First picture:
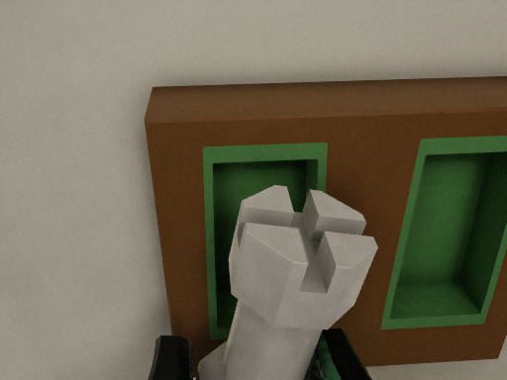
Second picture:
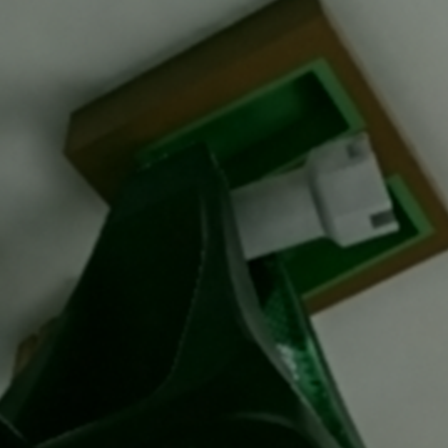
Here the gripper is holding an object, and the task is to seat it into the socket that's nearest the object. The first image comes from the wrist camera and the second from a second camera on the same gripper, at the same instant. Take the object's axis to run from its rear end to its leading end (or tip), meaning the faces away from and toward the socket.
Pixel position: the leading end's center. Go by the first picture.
(268, 283)
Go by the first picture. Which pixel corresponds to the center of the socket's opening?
(264, 252)
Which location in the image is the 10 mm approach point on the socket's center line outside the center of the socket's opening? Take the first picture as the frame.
(269, 283)
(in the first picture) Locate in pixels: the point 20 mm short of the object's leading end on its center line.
(283, 369)
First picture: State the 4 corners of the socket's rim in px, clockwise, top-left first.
(206, 163), (323, 158), (311, 323), (217, 329)
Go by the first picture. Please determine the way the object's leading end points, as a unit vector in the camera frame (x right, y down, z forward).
[-0.09, -0.53, 0.84]
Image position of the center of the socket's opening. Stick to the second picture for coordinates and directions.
(251, 141)
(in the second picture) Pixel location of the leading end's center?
(274, 173)
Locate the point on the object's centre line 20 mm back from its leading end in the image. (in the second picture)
(288, 244)
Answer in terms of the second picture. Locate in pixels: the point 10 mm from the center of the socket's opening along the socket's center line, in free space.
(256, 169)
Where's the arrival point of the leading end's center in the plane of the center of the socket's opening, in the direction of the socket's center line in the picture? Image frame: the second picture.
(266, 131)
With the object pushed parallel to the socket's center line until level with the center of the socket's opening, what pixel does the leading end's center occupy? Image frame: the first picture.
(261, 235)
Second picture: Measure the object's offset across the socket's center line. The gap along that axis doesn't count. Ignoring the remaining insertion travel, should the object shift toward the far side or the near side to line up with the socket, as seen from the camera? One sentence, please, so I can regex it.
It should shift toward the far side.
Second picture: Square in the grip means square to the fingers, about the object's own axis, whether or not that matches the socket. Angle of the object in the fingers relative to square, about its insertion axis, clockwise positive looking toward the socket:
+10°
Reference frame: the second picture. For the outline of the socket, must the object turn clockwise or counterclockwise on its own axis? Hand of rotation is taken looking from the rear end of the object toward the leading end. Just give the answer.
counterclockwise
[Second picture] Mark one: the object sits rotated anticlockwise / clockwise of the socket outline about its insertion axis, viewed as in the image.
clockwise
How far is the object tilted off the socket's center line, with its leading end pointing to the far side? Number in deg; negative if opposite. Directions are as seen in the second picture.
-1
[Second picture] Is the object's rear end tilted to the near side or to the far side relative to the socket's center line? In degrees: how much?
far side, 1 degree
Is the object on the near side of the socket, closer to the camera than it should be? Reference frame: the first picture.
Yes
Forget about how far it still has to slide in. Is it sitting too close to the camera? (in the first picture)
Yes
